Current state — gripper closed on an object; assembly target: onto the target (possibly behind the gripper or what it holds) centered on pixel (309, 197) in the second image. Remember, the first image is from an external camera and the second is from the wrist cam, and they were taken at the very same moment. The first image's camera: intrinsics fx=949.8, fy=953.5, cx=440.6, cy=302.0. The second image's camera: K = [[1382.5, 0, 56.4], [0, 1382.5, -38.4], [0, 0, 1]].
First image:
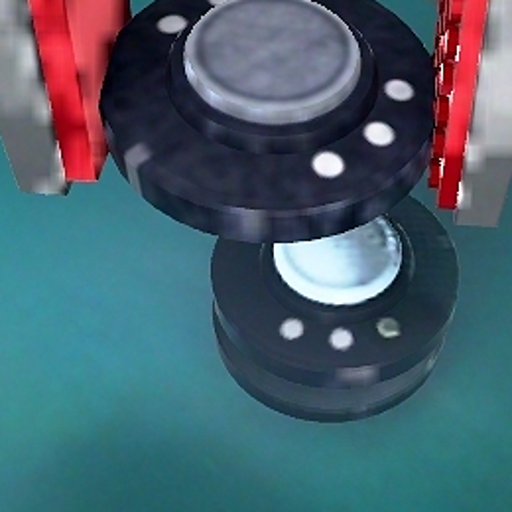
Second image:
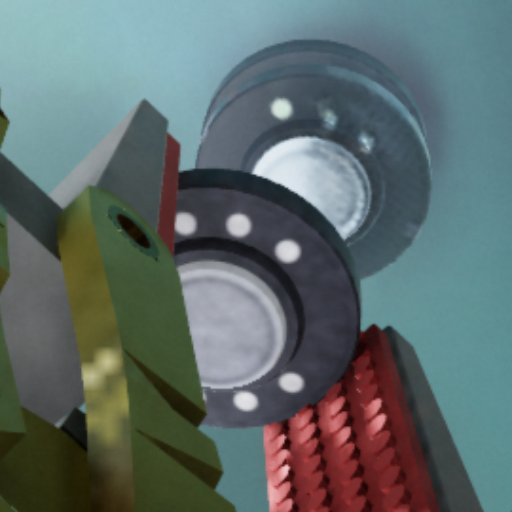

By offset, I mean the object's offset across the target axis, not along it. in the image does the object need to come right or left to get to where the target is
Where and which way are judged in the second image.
right
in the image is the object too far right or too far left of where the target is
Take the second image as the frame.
too far left
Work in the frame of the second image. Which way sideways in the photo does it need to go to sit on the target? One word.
right
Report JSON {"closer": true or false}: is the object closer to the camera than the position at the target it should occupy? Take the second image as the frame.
{"closer": false}
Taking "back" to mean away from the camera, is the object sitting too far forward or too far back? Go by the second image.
too far back
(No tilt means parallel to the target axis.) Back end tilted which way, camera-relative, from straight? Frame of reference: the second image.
Away from the camera.
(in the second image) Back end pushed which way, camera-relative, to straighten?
Toward the camera.
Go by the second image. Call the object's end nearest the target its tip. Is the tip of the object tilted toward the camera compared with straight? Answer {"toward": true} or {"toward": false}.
{"toward": true}
